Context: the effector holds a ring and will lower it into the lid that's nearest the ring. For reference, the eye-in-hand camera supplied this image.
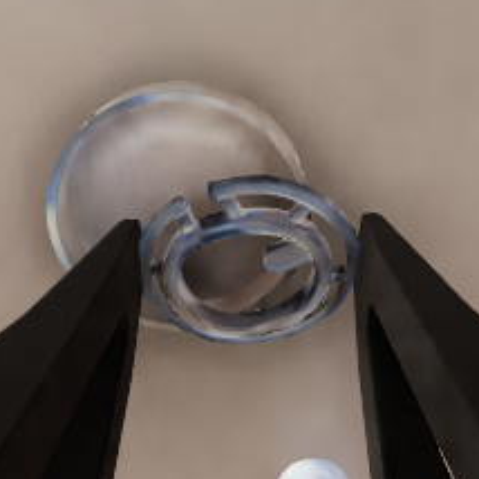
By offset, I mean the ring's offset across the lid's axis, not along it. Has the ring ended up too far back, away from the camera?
Yes
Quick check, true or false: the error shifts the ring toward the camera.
False
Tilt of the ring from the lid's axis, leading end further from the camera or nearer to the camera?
Nearer
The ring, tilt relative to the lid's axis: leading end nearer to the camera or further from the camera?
Nearer
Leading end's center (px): [244, 261]
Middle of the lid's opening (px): [179, 219]
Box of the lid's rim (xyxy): [54, 101, 302, 324]
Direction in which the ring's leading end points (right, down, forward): [-0.01, -0.58, 0.82]
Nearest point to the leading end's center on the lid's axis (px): [175, 238]
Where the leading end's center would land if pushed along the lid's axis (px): [245, 241]
